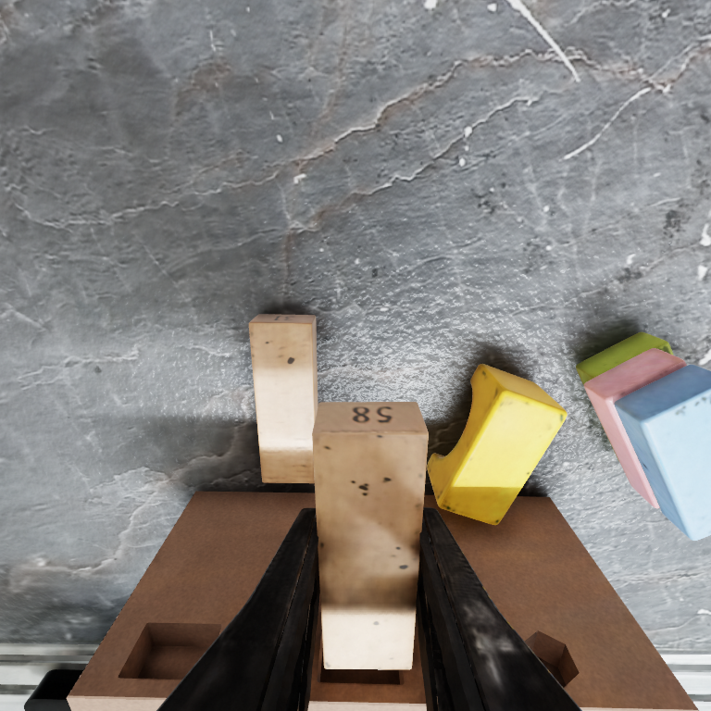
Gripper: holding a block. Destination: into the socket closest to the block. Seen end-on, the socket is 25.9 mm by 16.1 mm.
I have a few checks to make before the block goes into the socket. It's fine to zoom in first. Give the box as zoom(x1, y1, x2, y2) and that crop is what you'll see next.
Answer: zoom(160, 321, 550, 711)
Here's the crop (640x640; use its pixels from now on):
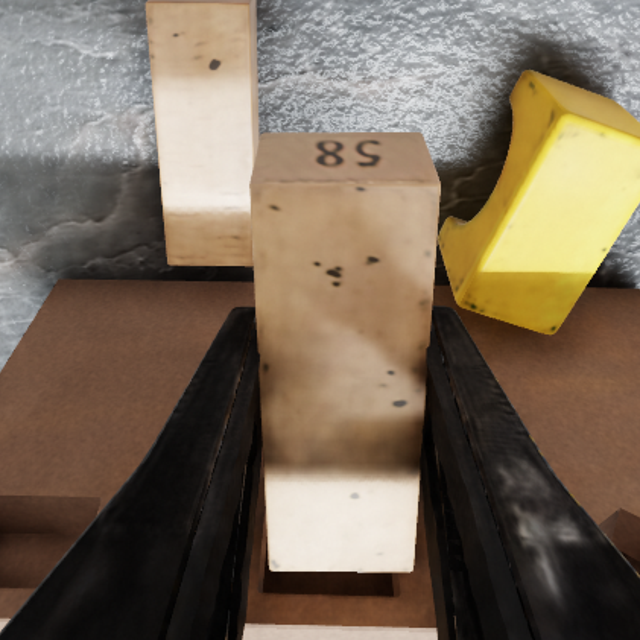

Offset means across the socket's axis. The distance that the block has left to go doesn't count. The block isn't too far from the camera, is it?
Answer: No, it isn't.

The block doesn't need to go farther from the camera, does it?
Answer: Yes, it does.

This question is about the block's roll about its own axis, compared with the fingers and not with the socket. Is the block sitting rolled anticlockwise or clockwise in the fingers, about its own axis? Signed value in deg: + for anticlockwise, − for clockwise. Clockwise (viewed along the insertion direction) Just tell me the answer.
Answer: 1

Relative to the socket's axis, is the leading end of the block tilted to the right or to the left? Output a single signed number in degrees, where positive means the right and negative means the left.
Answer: 1

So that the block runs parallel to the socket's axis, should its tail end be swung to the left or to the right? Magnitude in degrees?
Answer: right, 1 degree

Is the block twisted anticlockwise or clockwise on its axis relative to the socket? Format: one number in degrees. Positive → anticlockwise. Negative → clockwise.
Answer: 1

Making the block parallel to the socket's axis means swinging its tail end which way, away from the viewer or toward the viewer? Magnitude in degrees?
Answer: 0 degrees

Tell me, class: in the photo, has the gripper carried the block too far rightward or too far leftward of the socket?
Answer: It has carried it too far rightward.

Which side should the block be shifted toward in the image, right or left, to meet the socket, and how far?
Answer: Left, 1.9 mm

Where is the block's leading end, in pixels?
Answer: (339, 527)

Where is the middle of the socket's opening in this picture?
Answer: (328, 545)

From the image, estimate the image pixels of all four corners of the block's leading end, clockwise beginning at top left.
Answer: (274, 486), (402, 485), (413, 574), (268, 574)

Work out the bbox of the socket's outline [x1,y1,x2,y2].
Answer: [256, 500, 400, 597]

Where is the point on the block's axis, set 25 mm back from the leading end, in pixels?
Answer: (340, 424)

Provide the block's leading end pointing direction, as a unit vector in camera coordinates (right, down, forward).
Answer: [0.00, 0.94, 0.33]

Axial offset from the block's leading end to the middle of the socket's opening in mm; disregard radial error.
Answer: 12.1 mm

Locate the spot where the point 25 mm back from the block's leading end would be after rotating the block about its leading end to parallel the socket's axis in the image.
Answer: (342, 424)

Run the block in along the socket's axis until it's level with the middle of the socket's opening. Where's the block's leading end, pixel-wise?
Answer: (338, 571)
